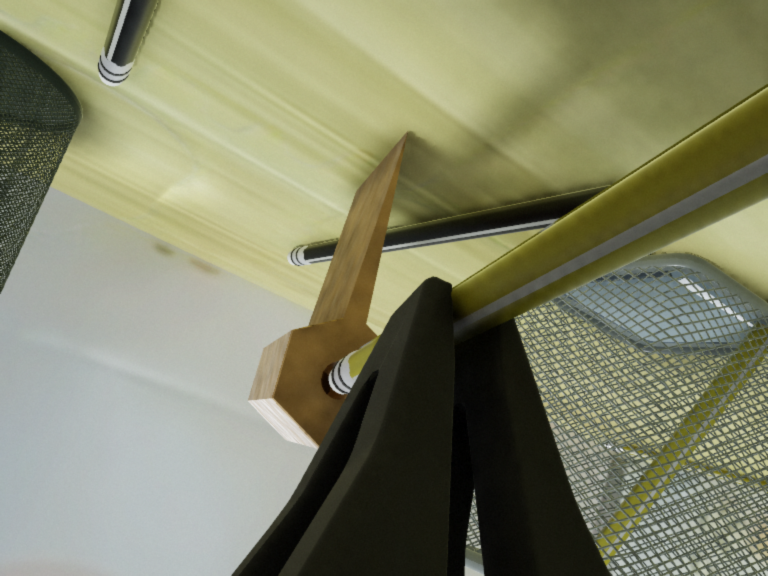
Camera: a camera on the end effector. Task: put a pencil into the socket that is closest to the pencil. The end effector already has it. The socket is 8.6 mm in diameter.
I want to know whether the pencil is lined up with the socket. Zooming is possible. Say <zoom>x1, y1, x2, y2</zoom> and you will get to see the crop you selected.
<zoom>270, 330, 370, 430</zoom>
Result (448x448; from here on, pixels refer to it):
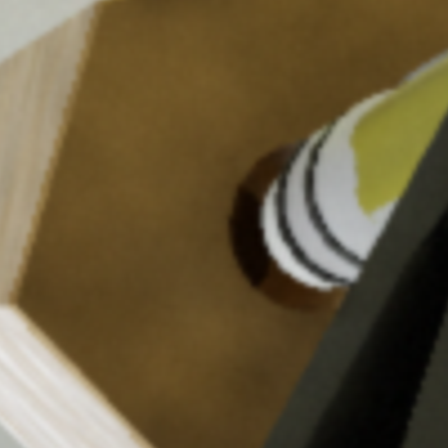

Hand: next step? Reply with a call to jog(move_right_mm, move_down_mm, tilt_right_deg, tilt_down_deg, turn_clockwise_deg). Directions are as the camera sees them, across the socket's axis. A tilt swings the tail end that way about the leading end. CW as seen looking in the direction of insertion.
jog(0.0, 0.1, -3, 7, 0)
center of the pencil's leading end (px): (323, 223)
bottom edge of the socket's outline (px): (313, 313)
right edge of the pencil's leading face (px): (387, 224)
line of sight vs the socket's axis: 13.1 deg
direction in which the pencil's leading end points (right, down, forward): [-0.33, 0.27, 0.90]
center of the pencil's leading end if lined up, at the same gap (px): (323, 224)
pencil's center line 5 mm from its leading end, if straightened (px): (347, 219)
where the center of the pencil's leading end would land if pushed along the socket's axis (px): (314, 224)
